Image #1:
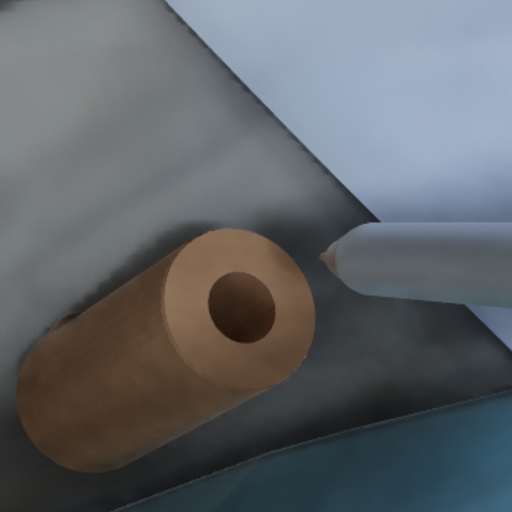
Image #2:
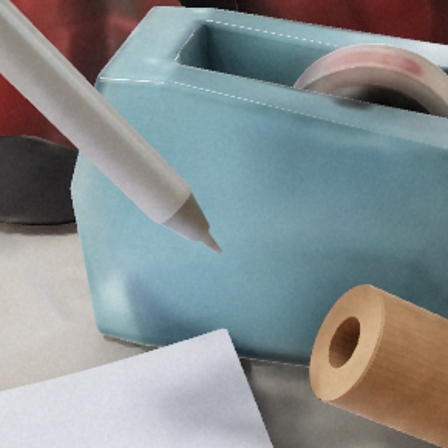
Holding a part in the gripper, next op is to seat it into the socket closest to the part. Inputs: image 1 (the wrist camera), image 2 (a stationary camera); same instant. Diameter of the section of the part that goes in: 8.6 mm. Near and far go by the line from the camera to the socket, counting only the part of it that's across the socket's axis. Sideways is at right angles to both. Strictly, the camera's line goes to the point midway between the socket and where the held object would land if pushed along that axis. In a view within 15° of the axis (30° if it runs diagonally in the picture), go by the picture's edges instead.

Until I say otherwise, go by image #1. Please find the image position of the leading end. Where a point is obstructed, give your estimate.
x=322, y=256
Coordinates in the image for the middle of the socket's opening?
x=242, y=307
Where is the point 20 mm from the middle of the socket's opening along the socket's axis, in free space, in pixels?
x=321, y=259
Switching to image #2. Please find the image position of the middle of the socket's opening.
x=344, y=342
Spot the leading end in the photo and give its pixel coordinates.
x=220, y=252
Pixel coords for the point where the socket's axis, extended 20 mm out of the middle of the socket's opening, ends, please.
x=251, y=303
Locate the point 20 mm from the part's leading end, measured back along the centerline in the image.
x=135, y=167
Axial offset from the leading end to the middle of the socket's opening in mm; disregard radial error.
31 mm
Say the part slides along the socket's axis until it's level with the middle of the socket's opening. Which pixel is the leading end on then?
x=369, y=316
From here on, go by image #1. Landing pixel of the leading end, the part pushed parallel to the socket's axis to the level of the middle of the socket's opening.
x=197, y=332
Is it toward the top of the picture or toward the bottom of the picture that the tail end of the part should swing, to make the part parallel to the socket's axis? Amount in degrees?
up, 15°
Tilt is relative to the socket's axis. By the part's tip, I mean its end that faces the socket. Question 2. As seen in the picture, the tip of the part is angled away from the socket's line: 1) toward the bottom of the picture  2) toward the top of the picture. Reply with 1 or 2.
2
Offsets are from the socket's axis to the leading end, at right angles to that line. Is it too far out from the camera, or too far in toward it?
Too far in toward the camera, 8 mm.
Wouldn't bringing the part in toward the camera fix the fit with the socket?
No
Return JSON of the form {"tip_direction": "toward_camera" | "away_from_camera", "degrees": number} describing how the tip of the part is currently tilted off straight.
{"tip_direction": "away_from_camera", "degrees": 15}
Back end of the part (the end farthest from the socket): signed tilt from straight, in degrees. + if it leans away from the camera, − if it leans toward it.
-15°
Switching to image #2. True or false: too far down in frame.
False
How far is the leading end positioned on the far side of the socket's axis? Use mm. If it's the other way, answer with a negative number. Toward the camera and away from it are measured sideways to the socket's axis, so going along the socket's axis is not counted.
-5
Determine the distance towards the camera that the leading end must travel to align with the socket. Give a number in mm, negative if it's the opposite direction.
-5
